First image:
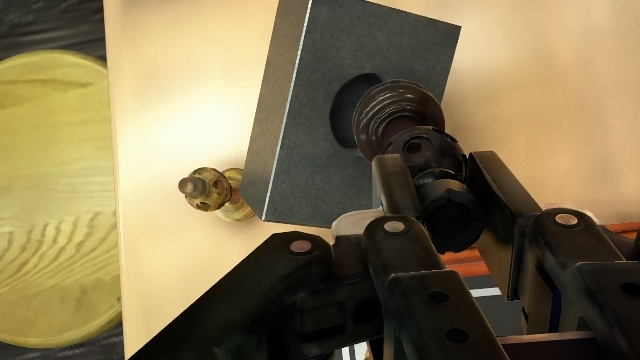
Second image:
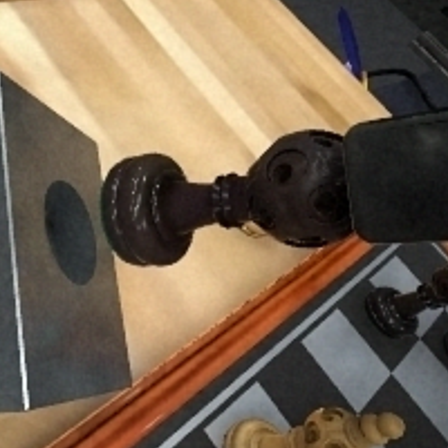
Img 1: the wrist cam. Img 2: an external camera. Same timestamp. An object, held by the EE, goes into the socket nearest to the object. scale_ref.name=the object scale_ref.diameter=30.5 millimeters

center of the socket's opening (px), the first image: (368, 115)
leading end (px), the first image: (395, 120)
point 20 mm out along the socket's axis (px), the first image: (393, 125)
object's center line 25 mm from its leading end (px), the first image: (408, 146)
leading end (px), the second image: (133, 212)
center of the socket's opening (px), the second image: (72, 231)
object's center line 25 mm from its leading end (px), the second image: (217, 201)
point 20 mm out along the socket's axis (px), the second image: (137, 215)
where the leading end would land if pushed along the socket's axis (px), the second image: (73, 227)
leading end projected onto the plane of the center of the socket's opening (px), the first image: (372, 111)
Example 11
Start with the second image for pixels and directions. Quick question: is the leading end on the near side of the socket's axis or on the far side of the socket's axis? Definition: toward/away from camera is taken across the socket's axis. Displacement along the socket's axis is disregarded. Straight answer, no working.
far side
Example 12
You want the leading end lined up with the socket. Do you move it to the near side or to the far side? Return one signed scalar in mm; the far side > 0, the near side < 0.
-1.6
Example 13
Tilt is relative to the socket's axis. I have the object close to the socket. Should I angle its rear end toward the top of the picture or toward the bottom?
Top
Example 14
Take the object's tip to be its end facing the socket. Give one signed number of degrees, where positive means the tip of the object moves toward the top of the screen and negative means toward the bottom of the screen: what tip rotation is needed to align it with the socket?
-6
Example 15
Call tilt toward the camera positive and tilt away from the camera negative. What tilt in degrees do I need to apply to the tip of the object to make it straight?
+17°
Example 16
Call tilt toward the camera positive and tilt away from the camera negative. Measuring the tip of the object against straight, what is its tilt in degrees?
-17°
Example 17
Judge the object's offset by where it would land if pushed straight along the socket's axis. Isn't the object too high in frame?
Yes
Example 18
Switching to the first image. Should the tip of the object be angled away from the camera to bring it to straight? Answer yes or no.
no
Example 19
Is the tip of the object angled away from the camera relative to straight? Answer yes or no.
yes
